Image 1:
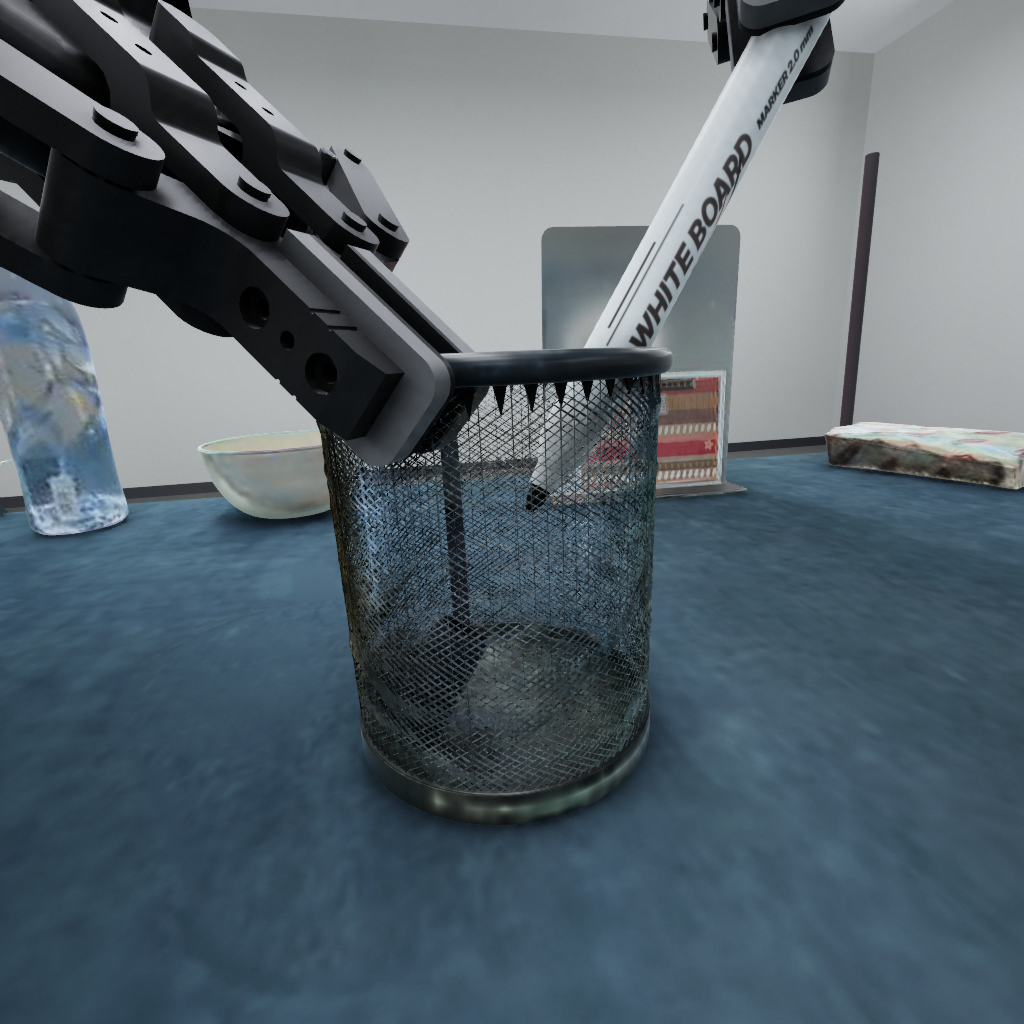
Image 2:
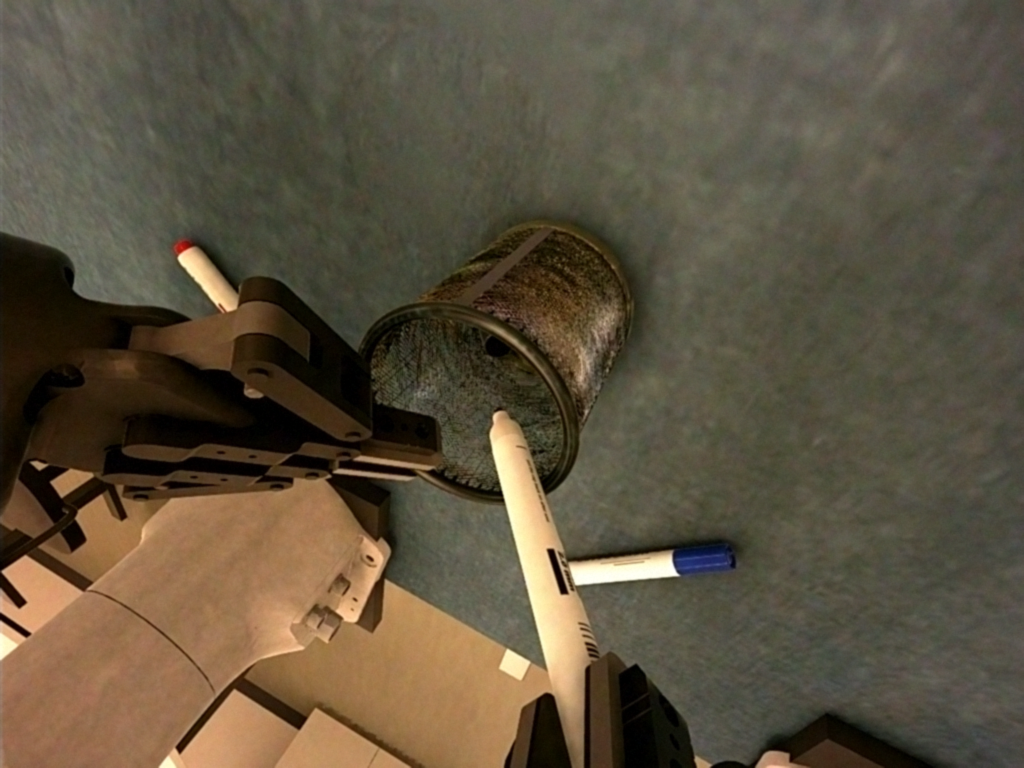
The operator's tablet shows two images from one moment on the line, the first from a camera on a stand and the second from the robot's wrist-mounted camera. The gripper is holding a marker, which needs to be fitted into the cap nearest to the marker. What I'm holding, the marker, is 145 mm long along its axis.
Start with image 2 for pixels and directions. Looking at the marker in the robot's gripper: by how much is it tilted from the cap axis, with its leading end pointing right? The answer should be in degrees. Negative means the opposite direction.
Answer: -1

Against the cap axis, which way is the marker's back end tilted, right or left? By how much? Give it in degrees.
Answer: Right, 1°
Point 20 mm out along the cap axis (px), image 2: (506,368)
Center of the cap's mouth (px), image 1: (464,629)

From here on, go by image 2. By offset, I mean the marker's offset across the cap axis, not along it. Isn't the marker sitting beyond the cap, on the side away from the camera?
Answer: Yes

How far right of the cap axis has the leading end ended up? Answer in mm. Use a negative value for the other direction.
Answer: -8

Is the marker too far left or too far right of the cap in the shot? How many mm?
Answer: Left, 8 mm

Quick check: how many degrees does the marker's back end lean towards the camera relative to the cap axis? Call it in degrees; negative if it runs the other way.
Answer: 1
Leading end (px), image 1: (528,511)
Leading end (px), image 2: (498,408)
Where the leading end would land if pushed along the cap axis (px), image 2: (487,366)
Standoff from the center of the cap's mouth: 34 mm
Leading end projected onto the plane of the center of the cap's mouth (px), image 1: (458,640)
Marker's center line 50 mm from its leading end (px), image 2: (522,490)
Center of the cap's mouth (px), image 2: (498,345)
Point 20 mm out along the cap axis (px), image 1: (502,560)
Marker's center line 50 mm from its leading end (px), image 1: (630,322)
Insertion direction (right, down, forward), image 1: [-0.47, 0.88, 0.01]

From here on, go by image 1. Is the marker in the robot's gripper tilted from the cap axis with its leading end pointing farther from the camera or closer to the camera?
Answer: Closer

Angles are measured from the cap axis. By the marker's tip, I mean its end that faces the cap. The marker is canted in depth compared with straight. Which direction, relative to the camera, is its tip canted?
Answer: Toward the camera
